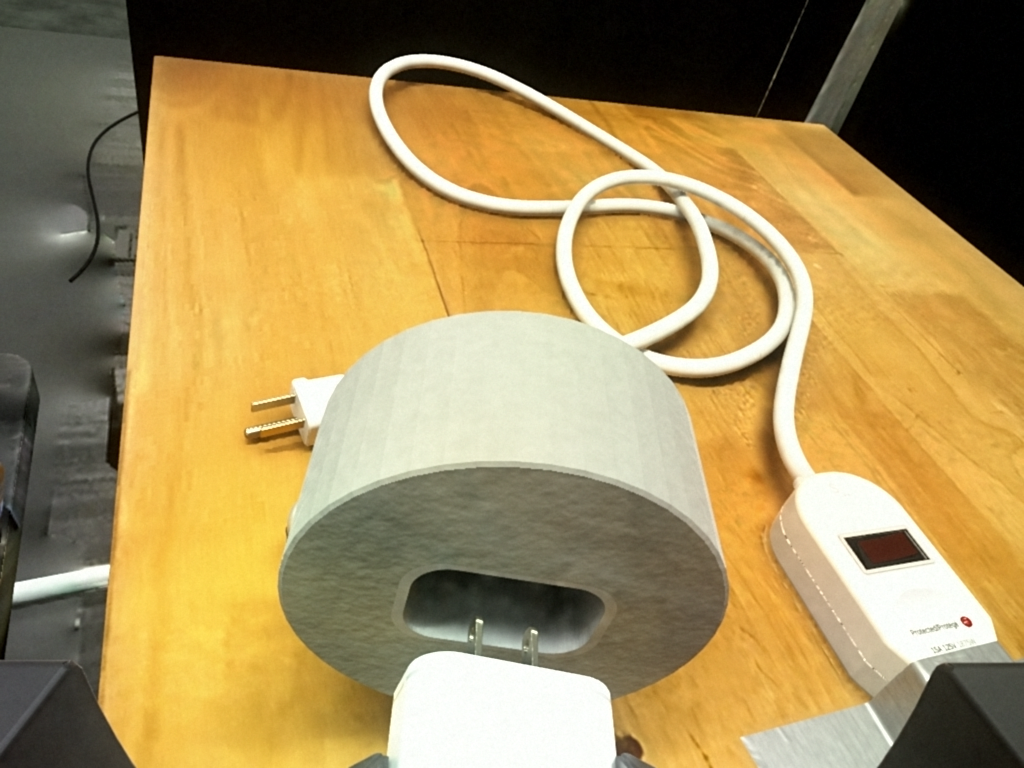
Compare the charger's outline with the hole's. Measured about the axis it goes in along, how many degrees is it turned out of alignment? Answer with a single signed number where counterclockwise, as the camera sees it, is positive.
-6 degrees

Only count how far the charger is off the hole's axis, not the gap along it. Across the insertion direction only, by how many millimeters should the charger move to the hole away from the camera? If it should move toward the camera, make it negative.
+2.9 mm

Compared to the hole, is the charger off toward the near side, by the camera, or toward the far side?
Toward the near side, 2.9 mm.

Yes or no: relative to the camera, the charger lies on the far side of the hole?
No
